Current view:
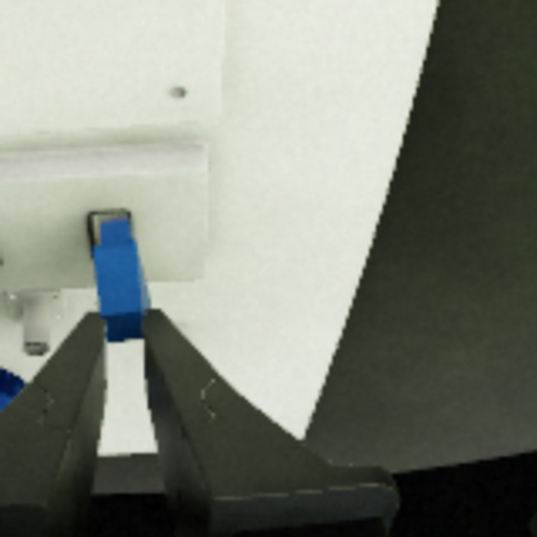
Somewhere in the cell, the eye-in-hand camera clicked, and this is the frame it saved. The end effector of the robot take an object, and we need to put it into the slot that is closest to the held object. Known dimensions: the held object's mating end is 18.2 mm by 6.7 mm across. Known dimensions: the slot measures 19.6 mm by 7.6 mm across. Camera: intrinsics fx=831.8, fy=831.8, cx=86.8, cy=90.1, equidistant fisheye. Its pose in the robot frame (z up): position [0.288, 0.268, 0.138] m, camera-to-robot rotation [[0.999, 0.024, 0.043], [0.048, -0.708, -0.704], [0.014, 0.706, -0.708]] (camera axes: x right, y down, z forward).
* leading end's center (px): (121, 246)
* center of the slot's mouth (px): (111, 237)
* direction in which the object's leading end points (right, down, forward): [0.00, -0.54, 0.84]
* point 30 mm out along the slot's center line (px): (114, 340)
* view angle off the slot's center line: 55°
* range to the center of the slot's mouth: 21.4 cm
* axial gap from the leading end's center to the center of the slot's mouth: 9.6 mm
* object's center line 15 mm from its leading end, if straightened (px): (124, 299)
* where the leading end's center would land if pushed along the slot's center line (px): (120, 214)

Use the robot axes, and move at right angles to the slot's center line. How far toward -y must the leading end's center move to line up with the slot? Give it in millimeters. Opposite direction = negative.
+10.0

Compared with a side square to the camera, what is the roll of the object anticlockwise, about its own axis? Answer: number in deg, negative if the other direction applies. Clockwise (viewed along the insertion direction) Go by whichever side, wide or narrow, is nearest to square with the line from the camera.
+9

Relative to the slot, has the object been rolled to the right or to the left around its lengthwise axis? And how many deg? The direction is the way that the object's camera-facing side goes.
left, 7°

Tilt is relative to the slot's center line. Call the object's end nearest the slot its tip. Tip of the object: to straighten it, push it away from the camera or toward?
Toward

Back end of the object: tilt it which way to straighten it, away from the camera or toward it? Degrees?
Away from the camera, 12°

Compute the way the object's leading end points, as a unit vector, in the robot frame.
[0.02, -0.21, -0.98]

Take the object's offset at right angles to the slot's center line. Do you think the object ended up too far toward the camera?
Yes

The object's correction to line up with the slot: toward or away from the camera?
Away

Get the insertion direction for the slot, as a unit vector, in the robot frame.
[0.00, 0.00, -1.00]

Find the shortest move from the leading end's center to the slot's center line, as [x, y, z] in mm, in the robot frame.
[-1.6, -10.0, 0.0]
